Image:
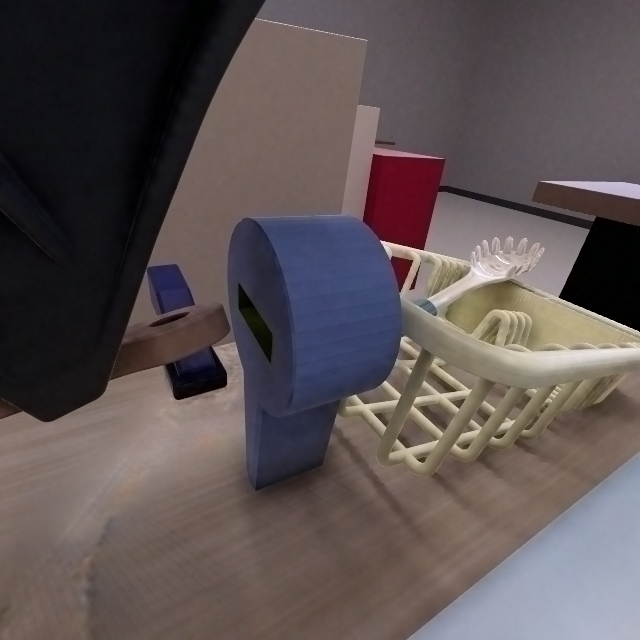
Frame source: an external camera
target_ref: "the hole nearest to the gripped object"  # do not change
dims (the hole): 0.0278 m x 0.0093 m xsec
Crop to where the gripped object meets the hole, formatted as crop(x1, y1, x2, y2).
crop(120, 220, 310, 410)
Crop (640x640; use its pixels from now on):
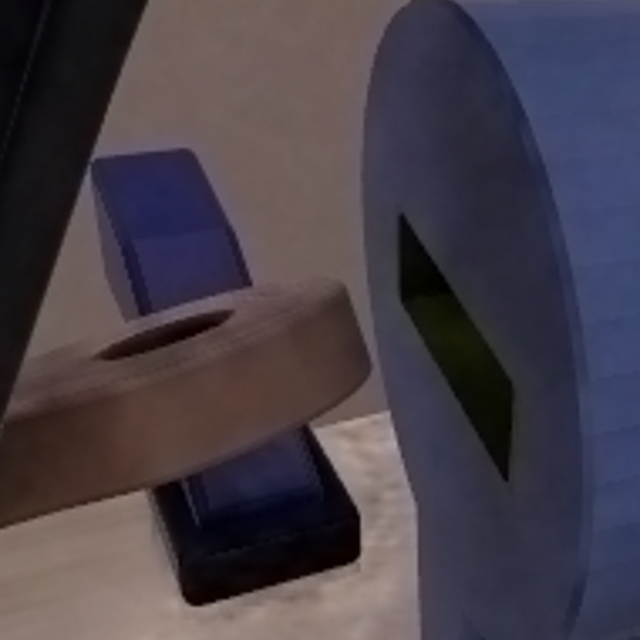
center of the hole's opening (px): (449, 336)
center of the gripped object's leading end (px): (357, 321)
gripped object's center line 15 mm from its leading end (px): (156, 389)
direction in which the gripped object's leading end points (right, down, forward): [0.88, -0.33, 0.33]
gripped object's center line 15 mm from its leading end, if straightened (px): (146, 353)
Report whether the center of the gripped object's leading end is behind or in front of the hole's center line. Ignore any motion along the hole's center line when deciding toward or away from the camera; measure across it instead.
in front
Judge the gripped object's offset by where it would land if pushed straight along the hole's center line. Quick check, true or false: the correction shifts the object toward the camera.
False
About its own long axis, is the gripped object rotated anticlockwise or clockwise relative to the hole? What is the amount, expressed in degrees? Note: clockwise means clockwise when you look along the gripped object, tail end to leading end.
anticlockwise, 24°
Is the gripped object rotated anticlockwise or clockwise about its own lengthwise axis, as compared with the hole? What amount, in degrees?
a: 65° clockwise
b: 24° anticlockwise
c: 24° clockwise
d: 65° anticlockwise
b
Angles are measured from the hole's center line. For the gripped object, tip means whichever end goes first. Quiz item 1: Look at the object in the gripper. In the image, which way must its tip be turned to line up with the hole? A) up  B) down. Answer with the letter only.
B
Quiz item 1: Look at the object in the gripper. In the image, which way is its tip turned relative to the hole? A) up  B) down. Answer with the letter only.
A
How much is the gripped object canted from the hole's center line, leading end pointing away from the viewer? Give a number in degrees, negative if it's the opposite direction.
-7
